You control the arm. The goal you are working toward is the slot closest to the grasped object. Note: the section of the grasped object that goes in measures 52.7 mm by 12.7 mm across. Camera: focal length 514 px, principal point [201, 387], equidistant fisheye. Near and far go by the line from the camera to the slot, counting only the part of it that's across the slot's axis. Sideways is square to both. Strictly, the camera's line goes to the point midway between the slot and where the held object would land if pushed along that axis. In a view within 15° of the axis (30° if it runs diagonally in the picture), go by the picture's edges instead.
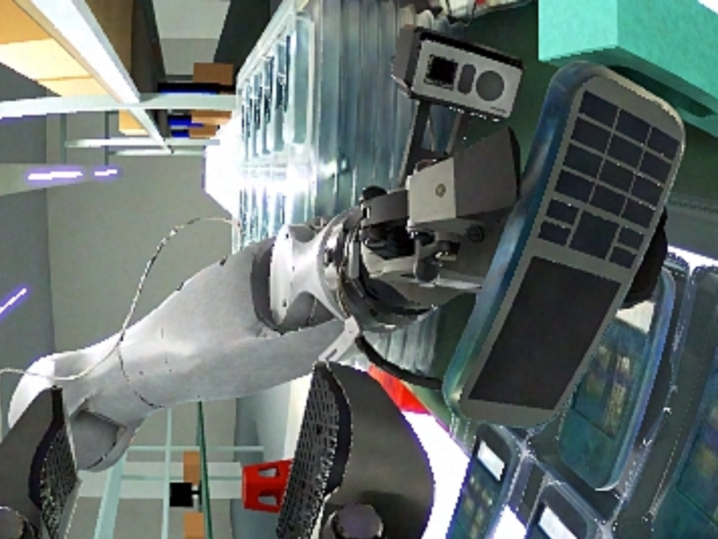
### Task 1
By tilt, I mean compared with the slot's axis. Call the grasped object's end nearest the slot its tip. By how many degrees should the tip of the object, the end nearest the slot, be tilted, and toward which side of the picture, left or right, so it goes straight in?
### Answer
14° to the left
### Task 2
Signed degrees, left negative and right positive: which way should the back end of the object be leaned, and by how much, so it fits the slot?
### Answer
+14°
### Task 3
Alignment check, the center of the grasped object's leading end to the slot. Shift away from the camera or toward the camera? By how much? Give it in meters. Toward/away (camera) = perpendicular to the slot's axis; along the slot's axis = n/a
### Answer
Can't tell exactly from this view: somewhere between 0.0130 m away and 0.0250 m away. I'd look again from closer, or from another side.
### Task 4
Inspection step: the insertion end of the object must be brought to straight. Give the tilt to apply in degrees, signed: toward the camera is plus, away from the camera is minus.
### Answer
-7°
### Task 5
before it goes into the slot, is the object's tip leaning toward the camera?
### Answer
yes
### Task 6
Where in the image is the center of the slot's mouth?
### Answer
[665, 93]
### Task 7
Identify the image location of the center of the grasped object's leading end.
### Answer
[631, 82]
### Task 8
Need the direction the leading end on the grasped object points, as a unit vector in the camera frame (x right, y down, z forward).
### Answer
[0.10, -0.77, -0.64]
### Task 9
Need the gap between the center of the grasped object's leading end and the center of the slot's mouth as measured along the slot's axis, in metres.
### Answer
0.0035 m
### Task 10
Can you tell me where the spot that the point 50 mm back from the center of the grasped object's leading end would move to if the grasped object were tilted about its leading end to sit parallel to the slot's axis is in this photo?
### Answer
[615, 245]
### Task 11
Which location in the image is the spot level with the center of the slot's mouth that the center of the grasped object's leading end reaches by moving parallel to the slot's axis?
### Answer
[632, 71]
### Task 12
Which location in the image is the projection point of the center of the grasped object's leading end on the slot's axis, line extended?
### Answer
[665, 103]
